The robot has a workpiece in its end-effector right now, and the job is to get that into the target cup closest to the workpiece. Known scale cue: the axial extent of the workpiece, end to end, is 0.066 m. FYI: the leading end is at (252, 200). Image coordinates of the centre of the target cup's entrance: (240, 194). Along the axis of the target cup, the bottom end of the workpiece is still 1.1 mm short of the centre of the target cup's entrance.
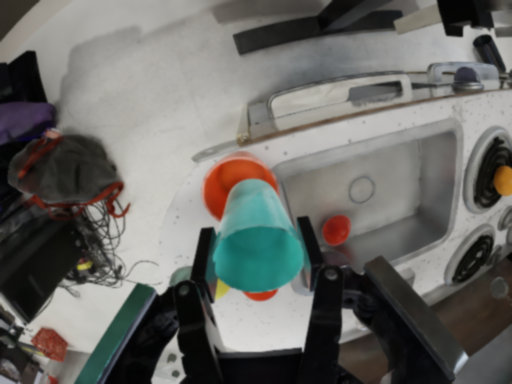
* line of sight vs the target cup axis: 25.1°
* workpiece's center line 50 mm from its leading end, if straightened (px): (255, 241)
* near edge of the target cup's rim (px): (239, 159)
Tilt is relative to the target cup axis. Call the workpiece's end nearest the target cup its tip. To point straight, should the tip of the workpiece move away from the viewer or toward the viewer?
away
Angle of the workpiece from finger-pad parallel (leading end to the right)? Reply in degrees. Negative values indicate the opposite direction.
-2.2
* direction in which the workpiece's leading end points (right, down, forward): [-0.06, -0.45, 0.89]
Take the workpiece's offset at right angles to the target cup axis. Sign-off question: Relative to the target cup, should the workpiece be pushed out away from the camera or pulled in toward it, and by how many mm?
In toward the camera, 4.7 mm
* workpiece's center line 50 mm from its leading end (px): (256, 243)
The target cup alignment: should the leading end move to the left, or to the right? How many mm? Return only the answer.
left, 9.0 mm
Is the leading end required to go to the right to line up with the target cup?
no
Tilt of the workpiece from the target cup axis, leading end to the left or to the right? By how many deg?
left, 0.9°
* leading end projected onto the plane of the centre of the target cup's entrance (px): (252, 200)
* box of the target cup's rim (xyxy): [204, 159, 276, 225]
